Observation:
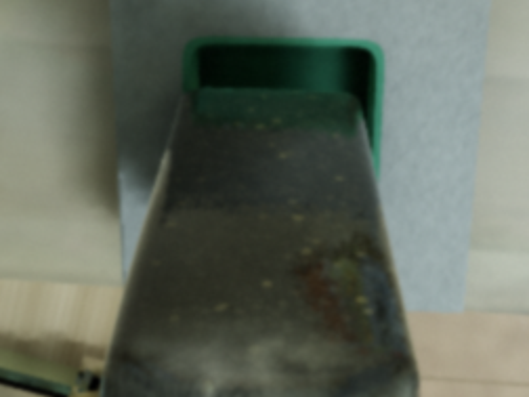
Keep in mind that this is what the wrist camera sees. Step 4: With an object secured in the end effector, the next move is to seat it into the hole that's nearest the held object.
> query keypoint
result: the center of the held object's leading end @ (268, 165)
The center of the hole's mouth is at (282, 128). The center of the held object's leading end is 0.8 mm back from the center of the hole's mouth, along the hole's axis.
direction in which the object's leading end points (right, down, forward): [0.00, -0.28, 0.96]
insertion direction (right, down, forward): [0.02, -0.28, 0.96]
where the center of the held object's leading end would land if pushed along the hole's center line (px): (268, 164)
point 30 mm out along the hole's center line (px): (280, 177)
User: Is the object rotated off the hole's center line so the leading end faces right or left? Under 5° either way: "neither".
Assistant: neither
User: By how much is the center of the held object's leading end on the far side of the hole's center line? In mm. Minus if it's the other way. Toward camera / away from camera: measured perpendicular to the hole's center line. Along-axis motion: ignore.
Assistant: 12.2
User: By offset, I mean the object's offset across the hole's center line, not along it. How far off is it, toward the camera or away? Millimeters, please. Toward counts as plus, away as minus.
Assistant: -12.2 mm
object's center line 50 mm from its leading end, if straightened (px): (262, 263)
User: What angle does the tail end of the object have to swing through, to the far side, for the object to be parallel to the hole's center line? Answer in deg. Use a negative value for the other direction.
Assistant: 0
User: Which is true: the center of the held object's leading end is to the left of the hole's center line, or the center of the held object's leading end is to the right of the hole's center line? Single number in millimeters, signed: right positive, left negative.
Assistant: -3.4
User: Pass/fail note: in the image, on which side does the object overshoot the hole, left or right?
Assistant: Left
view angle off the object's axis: 28°
